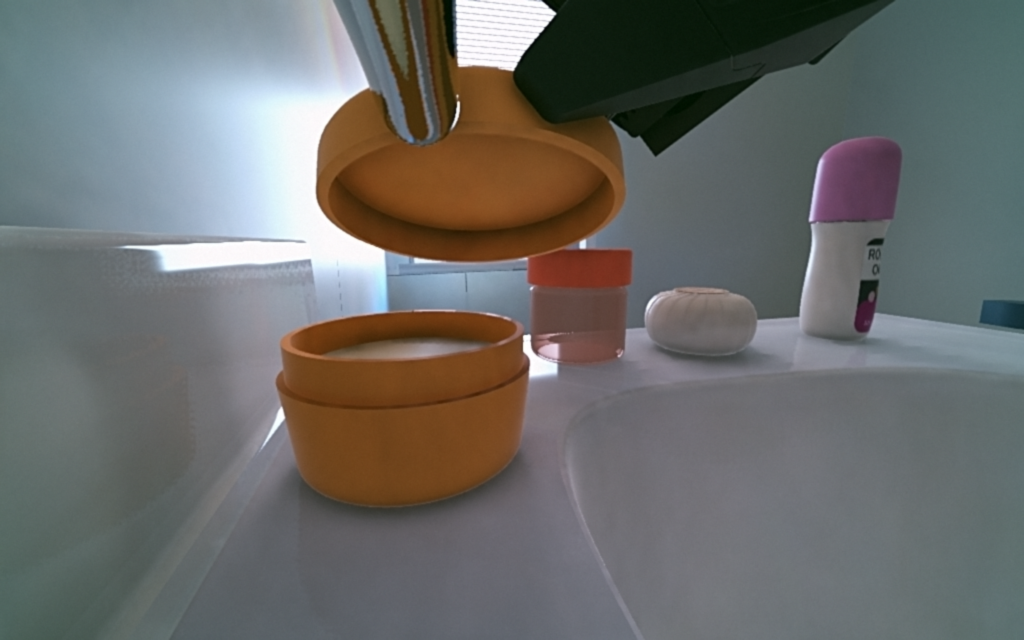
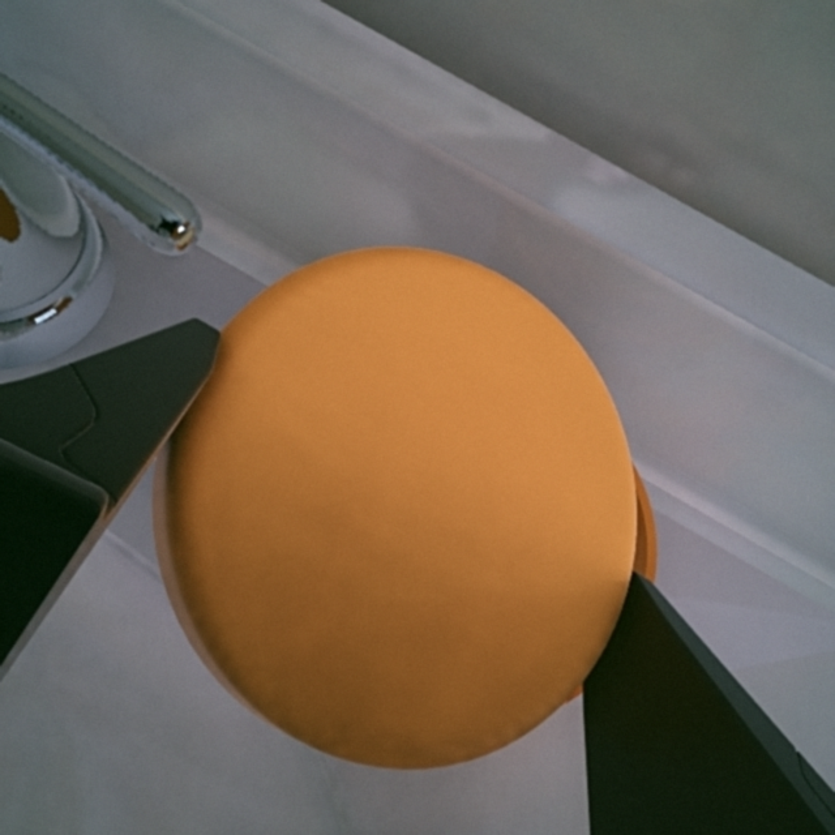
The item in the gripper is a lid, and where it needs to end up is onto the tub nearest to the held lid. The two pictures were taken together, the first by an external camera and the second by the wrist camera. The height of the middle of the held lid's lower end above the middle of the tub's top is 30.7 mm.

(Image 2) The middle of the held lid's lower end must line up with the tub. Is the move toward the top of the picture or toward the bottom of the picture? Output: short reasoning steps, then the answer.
Leading end at (401, 500), tub at (492, 522)
Gap along the axis ≈ 30.7 mm
Pushed straight on, it lands at (372, 553)
Its miss has a component of 37.4 px toward the bottom of the picture
Scale that way ≈ 5.19 px/mm
Offset = 37.4 / 5.19 = 7.2 mm
=> up
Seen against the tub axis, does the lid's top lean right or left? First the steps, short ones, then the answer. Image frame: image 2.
Leading end at (401, 500)
10 mm back along its center line: (431, 495)
If it were straight, that would be at (413, 478)
The difference has a component of 19.6 px right
At about 7.0 px/mm, that's 19.6 / 7.0 = 2.8 mm
Its top leans asin(2.8 / 10) = 16° that way, so its leading end points left
=> right
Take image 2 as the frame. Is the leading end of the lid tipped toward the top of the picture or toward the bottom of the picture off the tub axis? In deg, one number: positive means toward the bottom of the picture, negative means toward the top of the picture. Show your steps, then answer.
Leading end at (401, 500)
10 mm back along its center line: (431, 495)
If it were straight, that would be at (413, 478)
The difference has a component of 14.4 px toward the bottom of the picture
At about 6.73 px/mm, that's 14.4 / 6.73 = 2.1 mm
Its top leans asin(2.1 / 10) = 12° that way, so its leading end points toward the top of the picture
=> -12
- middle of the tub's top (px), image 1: (410, 328)
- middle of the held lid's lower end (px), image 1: (476, 218)
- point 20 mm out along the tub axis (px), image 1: (406, 260)
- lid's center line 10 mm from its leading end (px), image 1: (475, 182)
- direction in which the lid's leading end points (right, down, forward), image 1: [0.05, 0.98, -0.17]
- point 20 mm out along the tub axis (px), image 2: (523, 488)
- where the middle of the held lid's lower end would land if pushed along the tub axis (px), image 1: (478, 337)
